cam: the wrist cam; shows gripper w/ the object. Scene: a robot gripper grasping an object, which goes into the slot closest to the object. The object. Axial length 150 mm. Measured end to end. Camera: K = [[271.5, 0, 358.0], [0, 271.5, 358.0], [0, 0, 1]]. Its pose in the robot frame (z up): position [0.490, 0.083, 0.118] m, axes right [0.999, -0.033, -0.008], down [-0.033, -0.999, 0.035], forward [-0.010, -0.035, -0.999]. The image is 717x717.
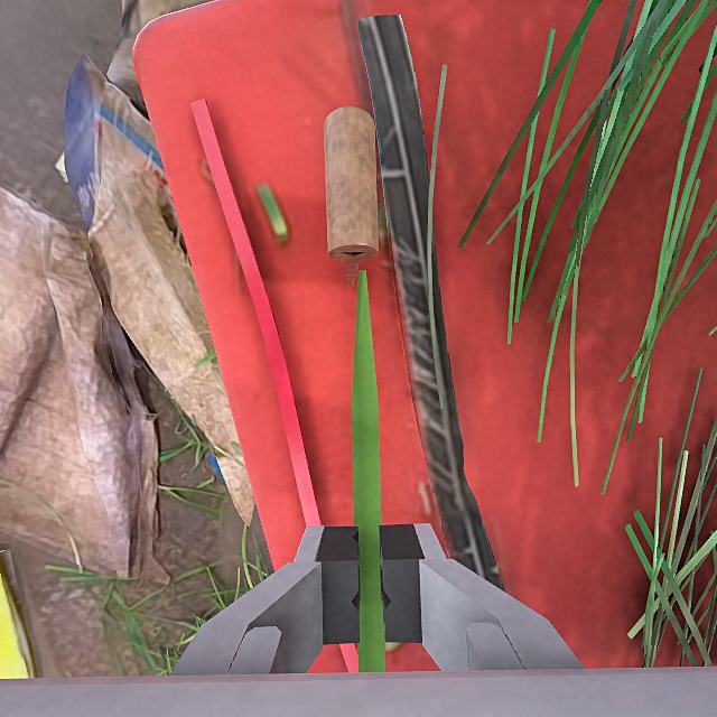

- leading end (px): x=362, y=270
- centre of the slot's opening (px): x=353, y=254
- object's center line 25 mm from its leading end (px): x=364, y=357
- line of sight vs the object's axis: 69.7°
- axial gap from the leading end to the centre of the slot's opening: 6.2 mm
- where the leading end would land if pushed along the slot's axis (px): x=361, y=249
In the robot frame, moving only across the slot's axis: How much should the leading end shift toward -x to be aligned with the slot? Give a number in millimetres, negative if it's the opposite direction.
2.4
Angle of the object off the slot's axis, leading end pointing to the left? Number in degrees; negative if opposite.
-0.4
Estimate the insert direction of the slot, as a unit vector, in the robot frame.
[0.00, 1.00, 0.00]
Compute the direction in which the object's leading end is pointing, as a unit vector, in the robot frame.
[0.01, 1.00, -0.08]
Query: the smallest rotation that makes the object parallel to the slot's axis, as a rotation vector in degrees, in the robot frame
[4, 0, 0]
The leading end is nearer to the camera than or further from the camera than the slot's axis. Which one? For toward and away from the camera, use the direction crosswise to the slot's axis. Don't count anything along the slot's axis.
nearer
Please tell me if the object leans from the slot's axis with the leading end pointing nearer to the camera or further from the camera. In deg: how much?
further, 4.4°
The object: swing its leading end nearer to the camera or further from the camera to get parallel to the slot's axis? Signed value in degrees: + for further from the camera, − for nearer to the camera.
-4.4
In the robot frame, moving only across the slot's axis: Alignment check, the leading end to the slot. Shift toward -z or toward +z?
-z
